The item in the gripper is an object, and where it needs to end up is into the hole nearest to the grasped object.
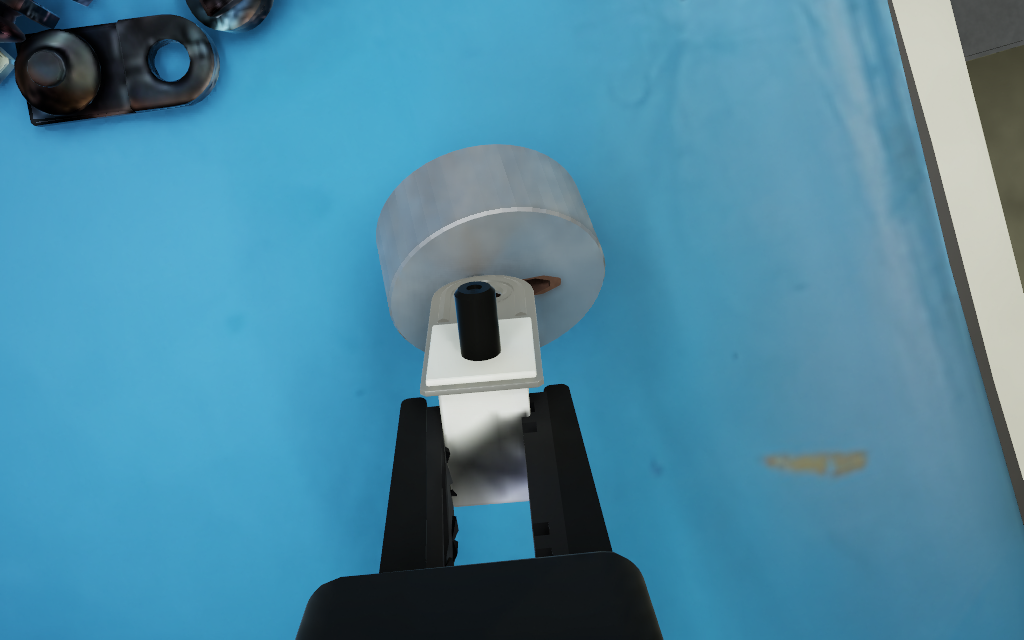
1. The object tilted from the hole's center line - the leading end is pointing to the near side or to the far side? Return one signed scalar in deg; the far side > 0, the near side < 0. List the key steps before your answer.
If it were straight, the object would be seen about 48° from end-on
It's seen about 22° from end-on
Its rear end leans 48 - 22 = 26° to the near side, so its leading end points to the far side
Answer: +26
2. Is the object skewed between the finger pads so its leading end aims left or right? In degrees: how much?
right, 1 degree
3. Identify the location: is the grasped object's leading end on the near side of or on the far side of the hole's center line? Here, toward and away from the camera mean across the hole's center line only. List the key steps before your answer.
Leading end at (483, 277), hole at (499, 292)
Gap along the axis ≈ 0.6 mm
Pushed straight in, it lands at (482, 275)
Its miss has a component of 21.5 px to the near side
Scale that way ≈ 3.76 px/mm
Offset = 21.5 / 3.76 = 5.7 mm
Answer: near side
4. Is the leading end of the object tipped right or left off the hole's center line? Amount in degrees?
right, 6 degrees
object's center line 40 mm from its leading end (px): (481, 386)
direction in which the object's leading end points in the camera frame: [-0.02, -0.41, 0.91]
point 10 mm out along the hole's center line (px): (511, 334)
